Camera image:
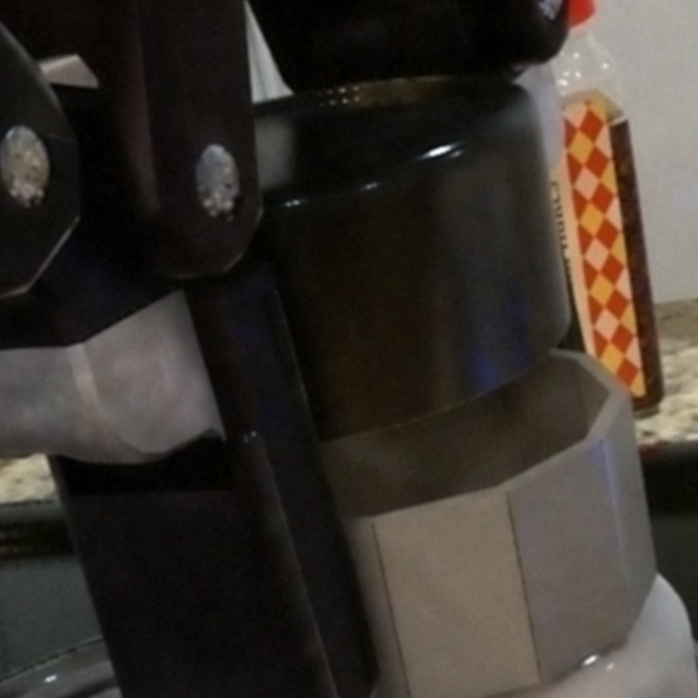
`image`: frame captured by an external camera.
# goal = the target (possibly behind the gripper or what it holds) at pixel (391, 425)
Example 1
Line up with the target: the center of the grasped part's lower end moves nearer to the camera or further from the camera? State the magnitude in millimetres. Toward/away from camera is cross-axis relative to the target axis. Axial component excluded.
nearer, 6.4 mm
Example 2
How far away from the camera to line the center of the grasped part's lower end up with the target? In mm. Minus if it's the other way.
-6.4
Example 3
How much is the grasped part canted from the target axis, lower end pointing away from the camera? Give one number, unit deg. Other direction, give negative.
1
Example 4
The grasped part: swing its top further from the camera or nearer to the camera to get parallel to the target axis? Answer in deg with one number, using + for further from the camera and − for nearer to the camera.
1
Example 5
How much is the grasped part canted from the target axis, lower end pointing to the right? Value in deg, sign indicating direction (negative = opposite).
-1
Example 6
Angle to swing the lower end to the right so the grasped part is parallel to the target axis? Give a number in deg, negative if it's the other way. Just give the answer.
1
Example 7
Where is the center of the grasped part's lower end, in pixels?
(313, 366)
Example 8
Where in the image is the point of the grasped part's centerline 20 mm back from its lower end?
(267, 148)
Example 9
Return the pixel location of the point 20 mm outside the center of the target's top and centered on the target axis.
(345, 201)
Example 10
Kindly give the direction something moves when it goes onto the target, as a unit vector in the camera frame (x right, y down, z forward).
[0.24, 0.91, 0.33]
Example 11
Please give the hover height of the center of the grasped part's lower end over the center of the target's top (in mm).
4.5 mm
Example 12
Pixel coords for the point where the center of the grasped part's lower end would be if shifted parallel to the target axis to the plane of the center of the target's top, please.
(323, 413)
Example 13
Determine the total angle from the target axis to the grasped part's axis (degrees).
1°
